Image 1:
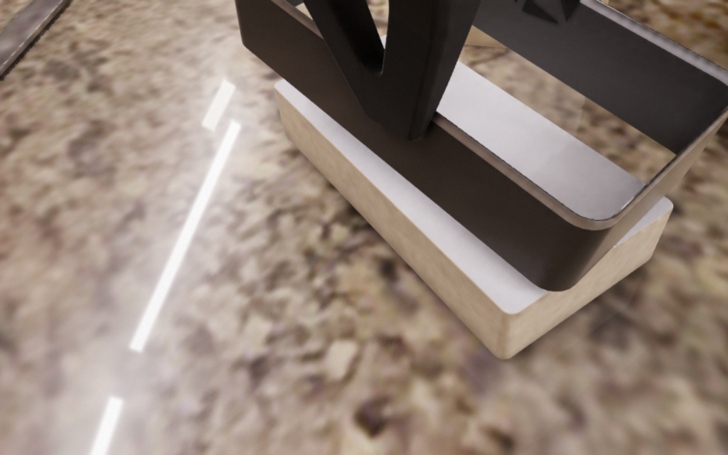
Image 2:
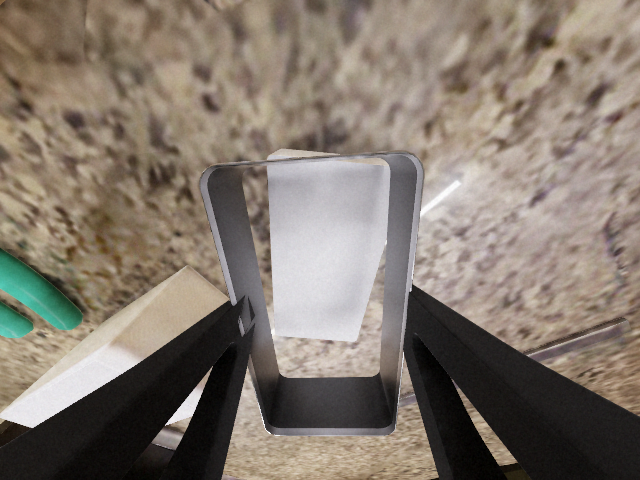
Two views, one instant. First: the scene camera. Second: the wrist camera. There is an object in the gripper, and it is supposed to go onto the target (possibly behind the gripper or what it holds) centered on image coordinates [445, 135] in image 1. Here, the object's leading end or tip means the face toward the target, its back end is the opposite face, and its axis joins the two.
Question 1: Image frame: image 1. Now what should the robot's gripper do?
Swing the object's back end 6.9 degrees left and 6.5 degrees to the far side, pivoting on its leading end. Roll it 9.2 degrees clockwise, as seen from its back end. Then slide it straight on.

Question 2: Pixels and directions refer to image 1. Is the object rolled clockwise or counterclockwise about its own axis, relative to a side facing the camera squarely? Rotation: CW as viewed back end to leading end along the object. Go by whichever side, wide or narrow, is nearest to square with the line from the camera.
Clockwise

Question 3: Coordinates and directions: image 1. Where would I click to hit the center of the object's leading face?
(447, 96)

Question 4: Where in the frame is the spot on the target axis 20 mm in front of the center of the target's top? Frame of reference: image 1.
(447, 69)

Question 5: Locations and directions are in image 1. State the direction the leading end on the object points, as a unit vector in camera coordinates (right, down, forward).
[-0.03, 0.56, 0.83]

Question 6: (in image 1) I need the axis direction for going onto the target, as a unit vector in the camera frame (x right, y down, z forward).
[0.08, 0.66, 0.75]

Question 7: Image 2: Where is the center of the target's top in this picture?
(323, 273)

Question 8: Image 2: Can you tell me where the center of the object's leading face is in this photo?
(323, 292)

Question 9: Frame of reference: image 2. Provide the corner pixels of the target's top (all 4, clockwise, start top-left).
(265, 151), (410, 166), (356, 342), (273, 335)

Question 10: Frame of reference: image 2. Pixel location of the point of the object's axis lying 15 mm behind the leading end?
(322, 318)

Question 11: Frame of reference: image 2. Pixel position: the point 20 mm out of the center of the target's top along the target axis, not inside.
(322, 307)

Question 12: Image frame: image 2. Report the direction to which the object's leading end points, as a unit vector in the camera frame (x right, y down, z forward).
[0.03, -0.35, 0.93]

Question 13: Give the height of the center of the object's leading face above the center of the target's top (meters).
0.0124

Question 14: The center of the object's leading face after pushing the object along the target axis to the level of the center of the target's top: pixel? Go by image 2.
(323, 273)

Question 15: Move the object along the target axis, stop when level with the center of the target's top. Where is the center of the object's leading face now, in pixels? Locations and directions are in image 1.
(446, 136)
